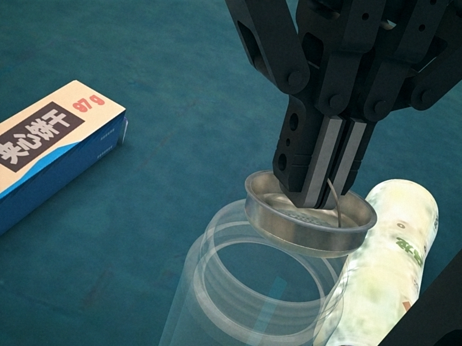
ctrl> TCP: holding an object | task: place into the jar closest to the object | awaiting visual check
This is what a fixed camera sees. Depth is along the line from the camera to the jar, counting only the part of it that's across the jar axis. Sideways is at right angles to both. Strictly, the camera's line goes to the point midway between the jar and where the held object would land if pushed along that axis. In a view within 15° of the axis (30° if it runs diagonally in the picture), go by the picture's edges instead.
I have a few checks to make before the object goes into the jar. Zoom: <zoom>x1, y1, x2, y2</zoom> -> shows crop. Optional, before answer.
<zoom>150, 60, 410, 320</zoom>
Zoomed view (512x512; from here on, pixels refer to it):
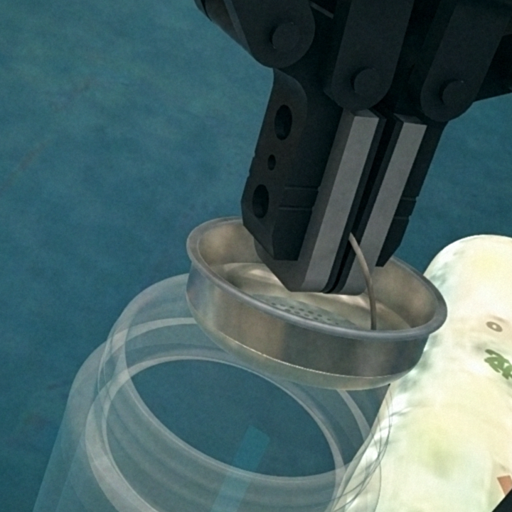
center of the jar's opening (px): [255, 369]
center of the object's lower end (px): [296, 339]
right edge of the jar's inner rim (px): [380, 425]
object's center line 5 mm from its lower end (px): [303, 317]
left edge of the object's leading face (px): [193, 306]
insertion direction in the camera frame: [-0.26, 0.75, 0.61]
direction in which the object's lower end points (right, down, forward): [-0.23, 0.91, 0.35]
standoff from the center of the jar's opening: 8.4 mm
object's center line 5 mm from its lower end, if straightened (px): [304, 322]
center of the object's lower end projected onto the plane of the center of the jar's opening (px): [283, 369]
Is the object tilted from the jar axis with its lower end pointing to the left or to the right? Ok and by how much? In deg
right, 7°
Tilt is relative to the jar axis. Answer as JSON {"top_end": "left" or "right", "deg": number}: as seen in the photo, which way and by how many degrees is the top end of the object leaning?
{"top_end": "left", "deg": 7}
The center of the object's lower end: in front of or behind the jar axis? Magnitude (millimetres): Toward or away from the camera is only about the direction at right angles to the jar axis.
behind, 3.5 mm
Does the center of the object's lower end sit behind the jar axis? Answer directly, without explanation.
yes
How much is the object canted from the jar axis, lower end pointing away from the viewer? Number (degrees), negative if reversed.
-17
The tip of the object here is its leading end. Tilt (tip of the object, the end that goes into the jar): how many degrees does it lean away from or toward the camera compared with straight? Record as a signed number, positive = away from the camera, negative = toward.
-17°
